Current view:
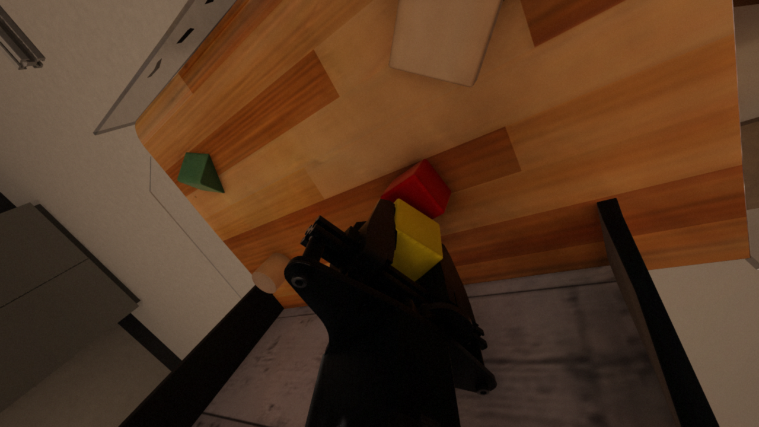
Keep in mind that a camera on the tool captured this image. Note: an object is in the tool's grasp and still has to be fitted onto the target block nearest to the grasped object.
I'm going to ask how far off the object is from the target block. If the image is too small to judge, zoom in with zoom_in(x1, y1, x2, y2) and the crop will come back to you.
zoom_in(340, 150, 480, 290)
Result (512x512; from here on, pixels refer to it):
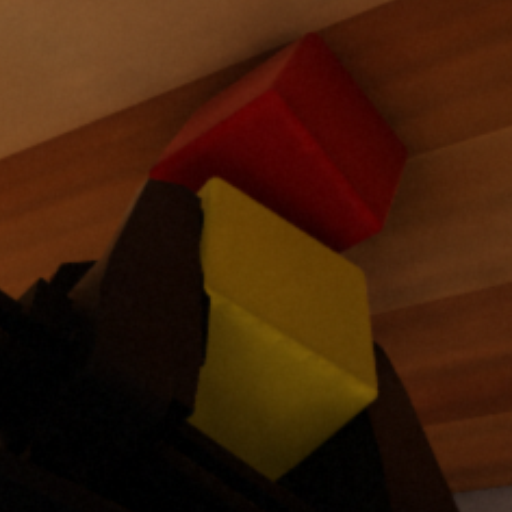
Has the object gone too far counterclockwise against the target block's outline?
Yes
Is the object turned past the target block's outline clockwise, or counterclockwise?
counterclockwise
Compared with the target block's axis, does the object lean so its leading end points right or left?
Left
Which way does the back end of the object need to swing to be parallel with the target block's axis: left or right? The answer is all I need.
Left
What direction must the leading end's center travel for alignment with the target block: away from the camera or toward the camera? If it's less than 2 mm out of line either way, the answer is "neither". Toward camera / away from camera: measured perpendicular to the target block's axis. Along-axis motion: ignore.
Toward
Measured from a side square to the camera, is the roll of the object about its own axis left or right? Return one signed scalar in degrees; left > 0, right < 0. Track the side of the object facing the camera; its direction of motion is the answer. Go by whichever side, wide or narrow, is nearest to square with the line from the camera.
-35
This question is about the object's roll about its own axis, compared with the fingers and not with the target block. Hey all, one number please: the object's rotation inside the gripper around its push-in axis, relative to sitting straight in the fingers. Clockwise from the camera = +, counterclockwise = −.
-6°
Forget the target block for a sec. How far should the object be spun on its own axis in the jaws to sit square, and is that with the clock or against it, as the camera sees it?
6 degrees with the clock
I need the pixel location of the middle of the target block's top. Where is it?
[259, 204]
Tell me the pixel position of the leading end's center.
[234, 280]
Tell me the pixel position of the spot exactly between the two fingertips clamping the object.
[236, 310]
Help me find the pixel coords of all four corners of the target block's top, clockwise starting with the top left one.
[142, 177], [271, 91], [385, 233], [249, 303]
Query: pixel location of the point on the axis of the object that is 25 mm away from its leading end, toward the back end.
[229, 387]
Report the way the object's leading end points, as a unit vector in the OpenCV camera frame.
[0.10, -0.57, 0.82]
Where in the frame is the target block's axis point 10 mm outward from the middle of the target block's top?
[243, 235]
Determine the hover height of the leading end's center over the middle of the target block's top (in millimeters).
13 mm
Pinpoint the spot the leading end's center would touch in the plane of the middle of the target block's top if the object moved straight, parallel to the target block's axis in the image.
[255, 239]
